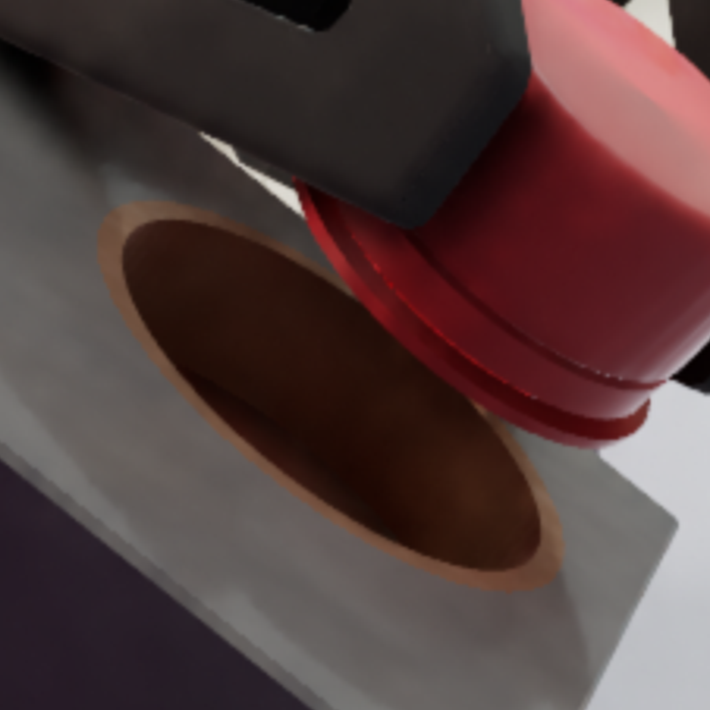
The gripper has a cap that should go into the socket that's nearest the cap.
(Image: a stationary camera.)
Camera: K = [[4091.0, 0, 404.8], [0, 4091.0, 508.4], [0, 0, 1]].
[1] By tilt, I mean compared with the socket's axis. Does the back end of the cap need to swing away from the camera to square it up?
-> Yes

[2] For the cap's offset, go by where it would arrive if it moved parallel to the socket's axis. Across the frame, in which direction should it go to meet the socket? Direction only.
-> left

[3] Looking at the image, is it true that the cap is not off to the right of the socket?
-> No

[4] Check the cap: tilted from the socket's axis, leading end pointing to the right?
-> No

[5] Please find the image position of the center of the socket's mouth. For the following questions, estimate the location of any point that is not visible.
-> (335, 391)

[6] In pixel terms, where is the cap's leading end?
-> (464, 290)

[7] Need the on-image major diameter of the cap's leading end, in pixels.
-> 443

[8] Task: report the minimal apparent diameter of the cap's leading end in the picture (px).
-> 168

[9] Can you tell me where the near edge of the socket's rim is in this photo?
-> (274, 465)

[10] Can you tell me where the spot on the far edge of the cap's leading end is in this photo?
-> (514, 227)

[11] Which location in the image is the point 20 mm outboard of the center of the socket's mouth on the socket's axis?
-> (494, 191)

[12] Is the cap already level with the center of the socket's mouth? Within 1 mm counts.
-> No

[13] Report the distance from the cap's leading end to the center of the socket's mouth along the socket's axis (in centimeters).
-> 1.26

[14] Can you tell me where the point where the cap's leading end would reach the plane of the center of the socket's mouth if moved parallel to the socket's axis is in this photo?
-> (364, 415)
